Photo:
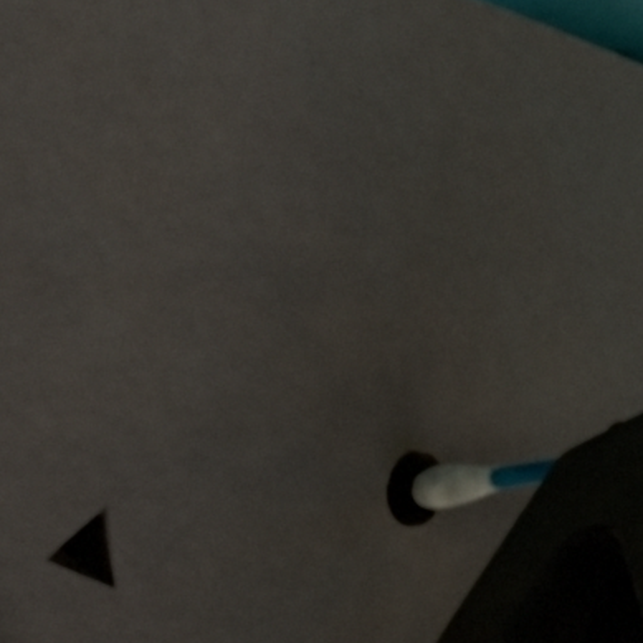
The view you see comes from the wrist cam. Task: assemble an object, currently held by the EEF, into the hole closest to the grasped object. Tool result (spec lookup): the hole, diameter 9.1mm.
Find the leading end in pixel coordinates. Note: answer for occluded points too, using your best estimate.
(419, 490)
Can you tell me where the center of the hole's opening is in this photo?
(416, 489)
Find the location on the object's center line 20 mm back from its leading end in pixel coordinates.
(532, 473)
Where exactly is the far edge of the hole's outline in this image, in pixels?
(443, 495)
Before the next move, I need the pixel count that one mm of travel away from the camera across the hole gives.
6.2
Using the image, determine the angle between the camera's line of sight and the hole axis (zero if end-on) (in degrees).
42.8°
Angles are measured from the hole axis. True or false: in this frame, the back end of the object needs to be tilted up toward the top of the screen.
False
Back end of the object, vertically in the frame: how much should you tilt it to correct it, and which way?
12.2°, down
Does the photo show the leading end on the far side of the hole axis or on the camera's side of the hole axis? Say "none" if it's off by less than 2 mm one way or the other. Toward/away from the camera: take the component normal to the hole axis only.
none
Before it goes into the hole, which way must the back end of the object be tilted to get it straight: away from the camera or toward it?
The back end must be tilted 9.7° away from the camera.
